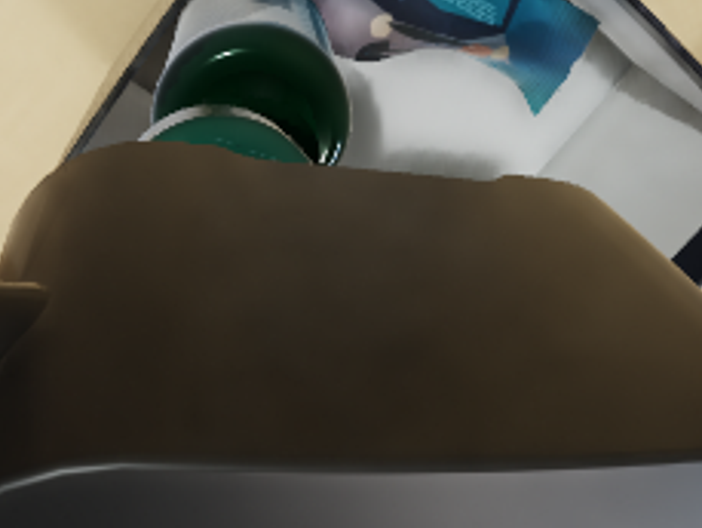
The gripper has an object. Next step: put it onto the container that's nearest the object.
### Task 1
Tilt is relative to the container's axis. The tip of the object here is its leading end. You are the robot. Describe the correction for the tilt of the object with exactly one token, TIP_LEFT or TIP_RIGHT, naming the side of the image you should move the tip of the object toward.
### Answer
TIP_RIGHT

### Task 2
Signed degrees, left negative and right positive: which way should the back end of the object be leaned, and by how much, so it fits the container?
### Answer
-6°

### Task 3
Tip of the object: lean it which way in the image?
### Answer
Right

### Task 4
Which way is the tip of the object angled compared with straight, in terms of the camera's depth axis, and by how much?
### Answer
Away from the camera, 12°

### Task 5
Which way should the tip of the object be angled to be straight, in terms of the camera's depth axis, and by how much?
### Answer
Toward the camera, 12°

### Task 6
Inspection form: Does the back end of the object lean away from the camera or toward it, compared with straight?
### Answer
The back end leans 12° toward the camera.

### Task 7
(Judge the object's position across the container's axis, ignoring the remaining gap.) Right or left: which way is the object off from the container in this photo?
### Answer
It's off to the left.

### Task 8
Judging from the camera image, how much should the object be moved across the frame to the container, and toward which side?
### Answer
8 mm toward the right
